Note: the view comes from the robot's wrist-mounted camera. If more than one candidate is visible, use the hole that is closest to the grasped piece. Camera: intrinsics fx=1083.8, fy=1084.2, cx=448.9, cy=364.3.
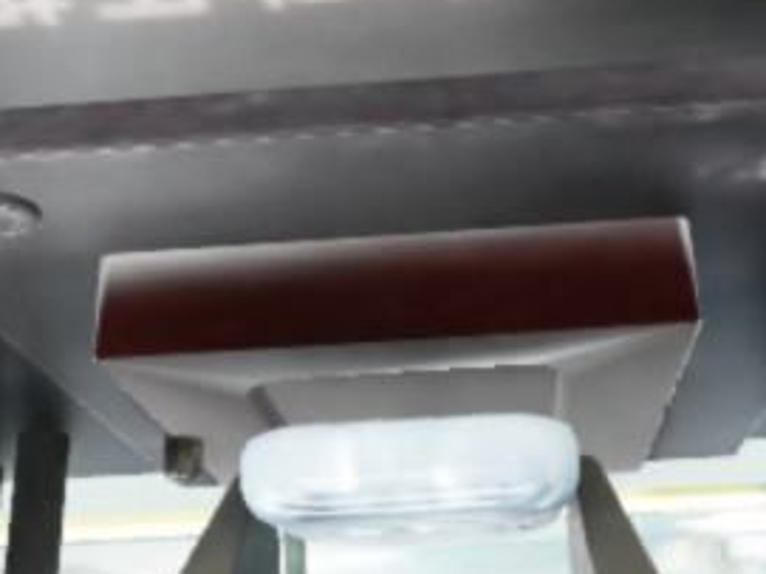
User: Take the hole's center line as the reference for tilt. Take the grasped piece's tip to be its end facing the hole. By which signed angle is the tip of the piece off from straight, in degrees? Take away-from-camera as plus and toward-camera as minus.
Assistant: -7°
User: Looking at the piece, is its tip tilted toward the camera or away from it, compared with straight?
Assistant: toward
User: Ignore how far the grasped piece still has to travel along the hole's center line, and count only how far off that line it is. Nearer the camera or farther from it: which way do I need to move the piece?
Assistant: Farther from it.
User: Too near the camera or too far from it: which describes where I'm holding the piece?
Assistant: Too near the camera.
